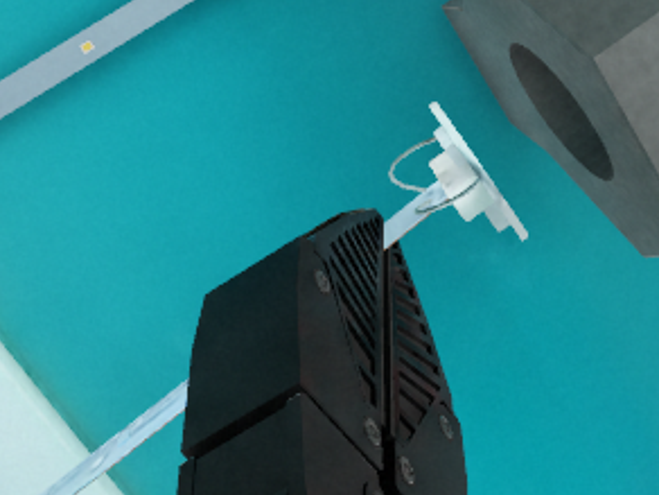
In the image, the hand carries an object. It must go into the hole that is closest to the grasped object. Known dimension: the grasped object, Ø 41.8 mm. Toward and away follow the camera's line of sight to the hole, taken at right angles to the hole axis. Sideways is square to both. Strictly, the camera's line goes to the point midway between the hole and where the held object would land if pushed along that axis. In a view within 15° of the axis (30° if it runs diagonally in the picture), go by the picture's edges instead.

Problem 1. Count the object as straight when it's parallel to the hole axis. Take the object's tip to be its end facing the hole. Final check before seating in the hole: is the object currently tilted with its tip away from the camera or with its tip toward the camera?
It is tilted with its tip 6° toward the camera.
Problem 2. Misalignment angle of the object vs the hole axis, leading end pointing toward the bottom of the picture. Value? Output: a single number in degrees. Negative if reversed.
-1
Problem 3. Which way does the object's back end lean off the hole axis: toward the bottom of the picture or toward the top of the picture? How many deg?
Down, 1°
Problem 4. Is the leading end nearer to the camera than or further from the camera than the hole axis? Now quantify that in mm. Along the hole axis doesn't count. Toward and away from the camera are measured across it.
Hard to tell from this view: somewhere between 0.0 mm and 12.0 mm further. I'd look again from closer, or from another side.
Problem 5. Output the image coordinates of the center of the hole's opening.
(558, 111)
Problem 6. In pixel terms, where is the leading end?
(481, 166)
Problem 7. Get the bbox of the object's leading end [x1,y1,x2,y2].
[435, 100, 529, 235]
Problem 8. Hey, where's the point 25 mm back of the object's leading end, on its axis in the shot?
(403, 222)
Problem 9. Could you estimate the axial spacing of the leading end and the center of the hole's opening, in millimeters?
25.1 mm
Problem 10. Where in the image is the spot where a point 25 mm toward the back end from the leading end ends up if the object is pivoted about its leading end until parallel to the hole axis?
(402, 222)
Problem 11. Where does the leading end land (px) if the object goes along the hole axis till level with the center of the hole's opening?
(556, 112)
